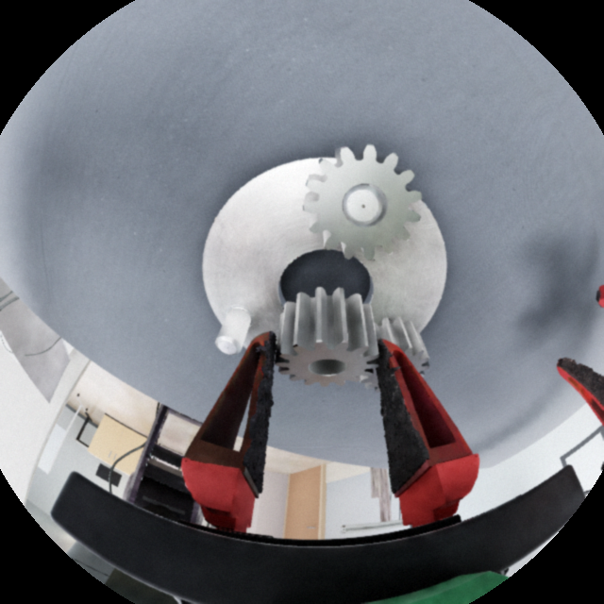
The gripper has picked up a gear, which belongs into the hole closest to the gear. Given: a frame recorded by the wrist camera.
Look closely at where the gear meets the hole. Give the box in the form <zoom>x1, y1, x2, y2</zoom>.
<zoom>250, 200, 470, 420</zoom>
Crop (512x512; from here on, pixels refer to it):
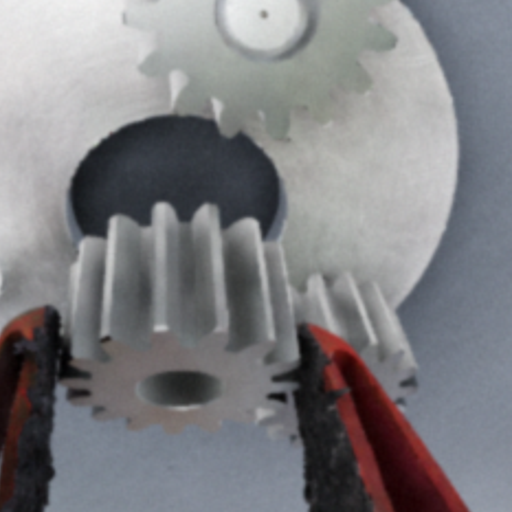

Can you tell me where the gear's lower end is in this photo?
[178, 276]

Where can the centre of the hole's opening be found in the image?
[176, 218]

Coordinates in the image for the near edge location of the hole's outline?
[171, 115]

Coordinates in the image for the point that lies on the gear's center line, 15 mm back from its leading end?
[180, 341]

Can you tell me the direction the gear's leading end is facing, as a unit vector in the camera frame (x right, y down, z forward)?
[0.05, -0.75, 0.66]

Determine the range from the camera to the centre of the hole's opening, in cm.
12.7 cm

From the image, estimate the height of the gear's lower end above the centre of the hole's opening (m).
0.0206

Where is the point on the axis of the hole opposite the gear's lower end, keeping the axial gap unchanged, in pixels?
[178, 276]

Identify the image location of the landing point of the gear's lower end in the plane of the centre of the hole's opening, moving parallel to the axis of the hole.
[176, 218]

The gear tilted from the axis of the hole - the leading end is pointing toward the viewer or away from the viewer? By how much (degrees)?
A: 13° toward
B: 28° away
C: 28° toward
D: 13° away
A

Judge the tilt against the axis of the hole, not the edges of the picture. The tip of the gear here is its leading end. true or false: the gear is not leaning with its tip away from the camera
true

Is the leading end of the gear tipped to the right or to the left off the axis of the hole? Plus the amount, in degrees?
1° right

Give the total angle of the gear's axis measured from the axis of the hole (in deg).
13
